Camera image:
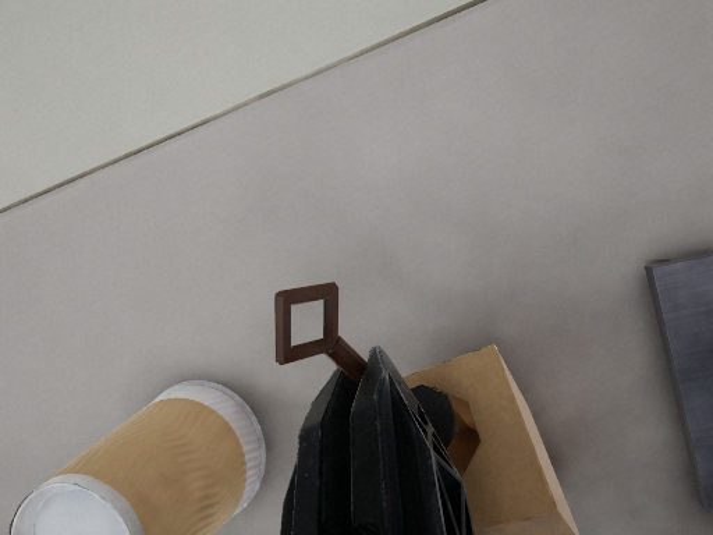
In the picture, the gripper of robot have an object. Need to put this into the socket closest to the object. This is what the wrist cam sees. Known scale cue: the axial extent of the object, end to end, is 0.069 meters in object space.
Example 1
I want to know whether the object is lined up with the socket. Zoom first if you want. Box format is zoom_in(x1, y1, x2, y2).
zoom_in(200, 235, 500, 535)
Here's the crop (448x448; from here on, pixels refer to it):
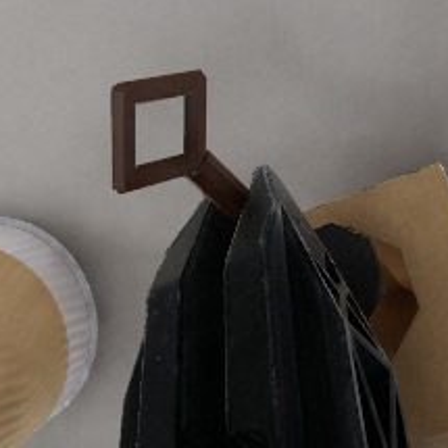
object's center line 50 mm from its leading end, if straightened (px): (211, 177)

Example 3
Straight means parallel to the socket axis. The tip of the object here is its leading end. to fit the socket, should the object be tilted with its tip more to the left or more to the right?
left

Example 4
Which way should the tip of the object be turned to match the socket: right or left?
Left
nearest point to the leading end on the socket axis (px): (334, 293)

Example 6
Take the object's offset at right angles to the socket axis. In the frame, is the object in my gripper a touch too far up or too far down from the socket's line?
up

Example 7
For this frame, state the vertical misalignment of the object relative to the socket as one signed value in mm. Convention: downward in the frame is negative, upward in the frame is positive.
+1.6 mm
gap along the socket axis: 4.1 mm
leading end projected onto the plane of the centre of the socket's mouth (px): (333, 293)
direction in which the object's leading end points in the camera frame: [0.52, 0.62, 0.59]
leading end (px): (326, 286)
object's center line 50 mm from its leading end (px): (189, 157)

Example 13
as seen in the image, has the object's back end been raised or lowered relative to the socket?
it's been raised.

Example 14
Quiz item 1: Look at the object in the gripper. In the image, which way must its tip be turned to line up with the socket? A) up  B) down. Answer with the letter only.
A
